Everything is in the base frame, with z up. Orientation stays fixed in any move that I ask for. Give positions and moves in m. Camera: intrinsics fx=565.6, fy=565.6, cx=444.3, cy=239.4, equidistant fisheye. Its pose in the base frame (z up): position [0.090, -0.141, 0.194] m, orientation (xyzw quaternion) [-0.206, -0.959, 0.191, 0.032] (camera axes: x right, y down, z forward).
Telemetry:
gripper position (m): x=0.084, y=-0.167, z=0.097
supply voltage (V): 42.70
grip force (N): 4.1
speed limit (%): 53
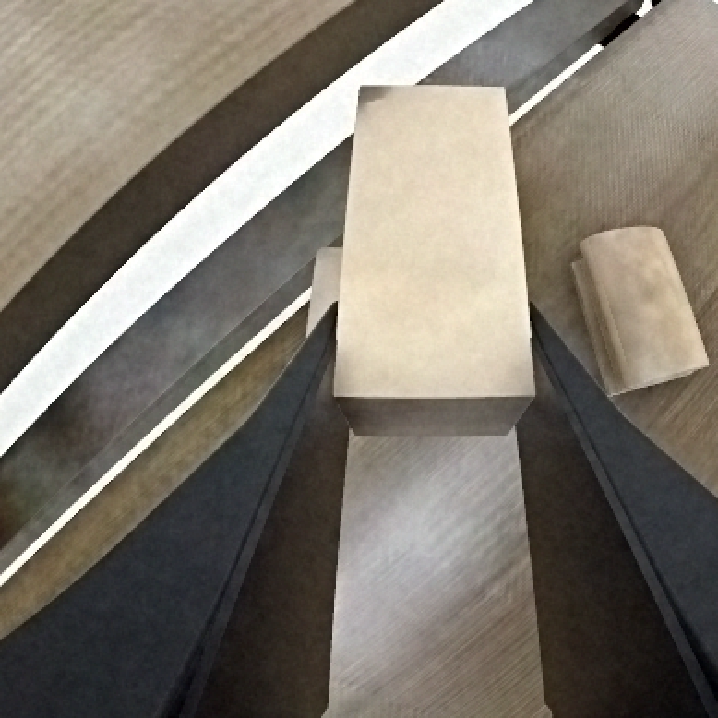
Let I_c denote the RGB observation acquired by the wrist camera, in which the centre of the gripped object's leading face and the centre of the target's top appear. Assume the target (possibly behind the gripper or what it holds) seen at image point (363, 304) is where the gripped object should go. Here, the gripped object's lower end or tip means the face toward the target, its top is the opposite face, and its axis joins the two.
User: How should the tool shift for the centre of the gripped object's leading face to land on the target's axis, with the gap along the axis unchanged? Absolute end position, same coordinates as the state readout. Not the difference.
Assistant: x=0.099, y=-0.177, z=0.097
